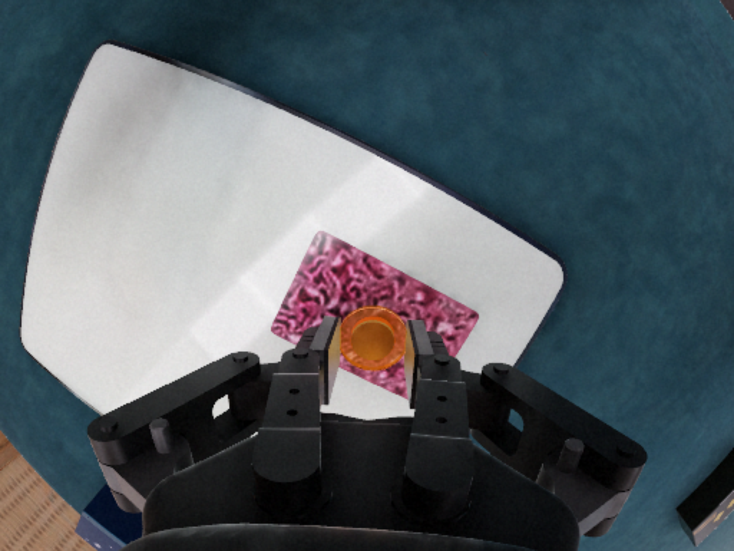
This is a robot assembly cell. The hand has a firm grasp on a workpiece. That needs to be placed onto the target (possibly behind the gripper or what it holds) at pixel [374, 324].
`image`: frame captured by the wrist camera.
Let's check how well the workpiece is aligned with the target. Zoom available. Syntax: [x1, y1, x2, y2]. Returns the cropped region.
[140, 140, 470, 470]
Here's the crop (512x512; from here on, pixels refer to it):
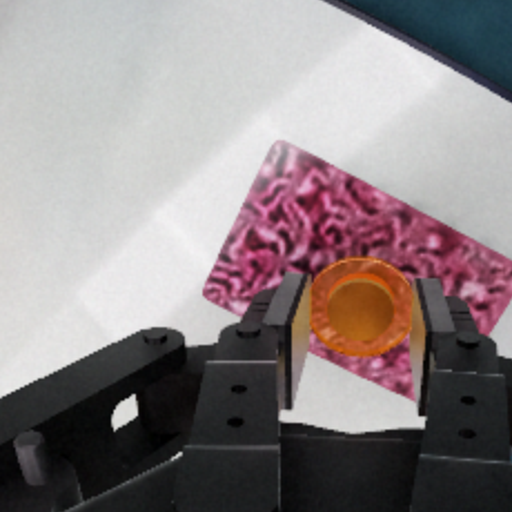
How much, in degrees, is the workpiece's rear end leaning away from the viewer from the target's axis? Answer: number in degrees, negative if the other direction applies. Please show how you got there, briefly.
Leading end at (361, 303)
10 mm back along its center line: (360, 320)
If it were straight, that would be at (360, 317)
The difference has a component of 3.1 px away from the viewer
At about 3.52 px/mm, that's 3.1 / 3.52 = 0.9 mm
Its rear end leans asin(0.9 / 10) = 5° that way, so its leading end points toward the viewer
Answer: 5
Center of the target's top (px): (362, 285)
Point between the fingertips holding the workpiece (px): (360, 318)
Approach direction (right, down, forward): [0.03, -0.20, 0.98]
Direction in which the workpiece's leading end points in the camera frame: [0.04, -0.28, 0.96]
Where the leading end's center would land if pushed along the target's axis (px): (361, 283)
